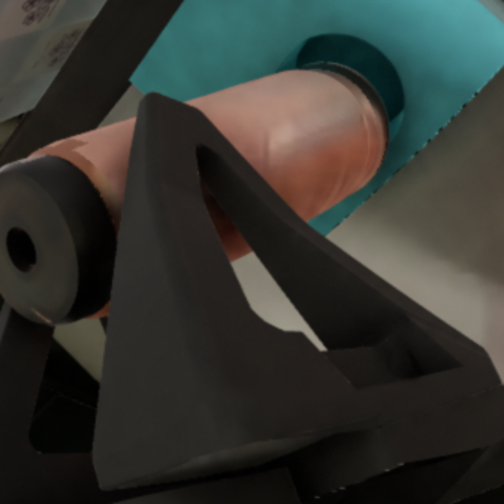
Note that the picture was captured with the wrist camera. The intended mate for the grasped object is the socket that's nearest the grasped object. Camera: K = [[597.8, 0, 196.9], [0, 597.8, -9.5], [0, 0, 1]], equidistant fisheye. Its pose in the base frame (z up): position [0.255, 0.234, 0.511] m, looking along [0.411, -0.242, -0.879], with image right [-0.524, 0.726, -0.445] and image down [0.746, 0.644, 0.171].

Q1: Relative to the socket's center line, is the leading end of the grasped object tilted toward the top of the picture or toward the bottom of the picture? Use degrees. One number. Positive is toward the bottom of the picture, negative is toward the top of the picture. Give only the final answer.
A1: 10
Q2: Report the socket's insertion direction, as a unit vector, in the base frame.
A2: [0.00, 0.00, -1.00]
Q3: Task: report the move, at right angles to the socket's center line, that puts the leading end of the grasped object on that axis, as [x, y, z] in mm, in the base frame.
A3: [-7.0, -4.0, 0.0]
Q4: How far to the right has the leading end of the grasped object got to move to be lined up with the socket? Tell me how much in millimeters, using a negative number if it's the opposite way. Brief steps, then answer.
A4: Leading end at (325, 130), socket at (334, 102)
Gap along the axis ≈ 6.5 mm
Pushed straight in, it lands at (330, 123)
Its miss has a component of 2.4 px to the left
Scale that way ≈ 2.82 px/mm
Offset = 2.4 / 2.82 = 0.9 mm
Answer: 0.9
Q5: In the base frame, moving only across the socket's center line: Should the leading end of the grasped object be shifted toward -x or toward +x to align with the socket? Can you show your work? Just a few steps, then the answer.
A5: Move to the right ≈ 0.8 mm, along [-0.59, 0.81, 0.00]
Move toward the bottom of the picture ≈ -8.0 mm, along [0.81, 0.59, 0.00]
x: 0.8 × -0.59 + -8.0 × 0.81 = -7.0 mm
Answer: -x
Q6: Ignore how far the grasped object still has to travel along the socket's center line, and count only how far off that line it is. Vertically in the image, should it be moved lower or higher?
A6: Higher
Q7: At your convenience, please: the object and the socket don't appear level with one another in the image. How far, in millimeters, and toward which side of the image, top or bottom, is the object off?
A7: Toward the bottom, 8.0 mm
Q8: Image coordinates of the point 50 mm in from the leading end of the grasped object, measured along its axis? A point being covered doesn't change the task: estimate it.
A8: (247, 164)
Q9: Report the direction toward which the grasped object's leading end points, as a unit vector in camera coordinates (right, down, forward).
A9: [0.60, 0.02, 0.80]
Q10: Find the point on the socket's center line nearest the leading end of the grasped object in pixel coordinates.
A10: (329, 109)
